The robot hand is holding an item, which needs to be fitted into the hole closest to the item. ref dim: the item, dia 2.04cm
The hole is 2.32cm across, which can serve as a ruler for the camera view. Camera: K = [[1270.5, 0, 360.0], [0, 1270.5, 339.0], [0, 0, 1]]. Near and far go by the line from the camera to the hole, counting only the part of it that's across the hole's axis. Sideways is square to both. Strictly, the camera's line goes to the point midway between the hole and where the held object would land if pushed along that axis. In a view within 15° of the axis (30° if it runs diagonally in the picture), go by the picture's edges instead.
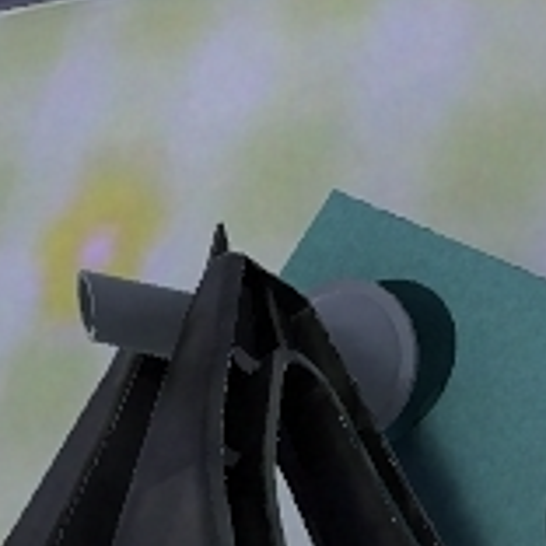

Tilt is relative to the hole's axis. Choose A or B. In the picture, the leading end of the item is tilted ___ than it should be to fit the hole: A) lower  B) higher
B

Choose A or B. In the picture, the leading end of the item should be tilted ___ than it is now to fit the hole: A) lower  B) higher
A

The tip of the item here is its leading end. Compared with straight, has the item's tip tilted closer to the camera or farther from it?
Farther from the camera.

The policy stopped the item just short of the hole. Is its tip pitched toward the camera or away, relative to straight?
Its tip is pitched away from the camera.

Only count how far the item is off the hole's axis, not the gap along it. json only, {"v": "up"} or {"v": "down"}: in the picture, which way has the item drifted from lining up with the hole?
{"v": "down"}
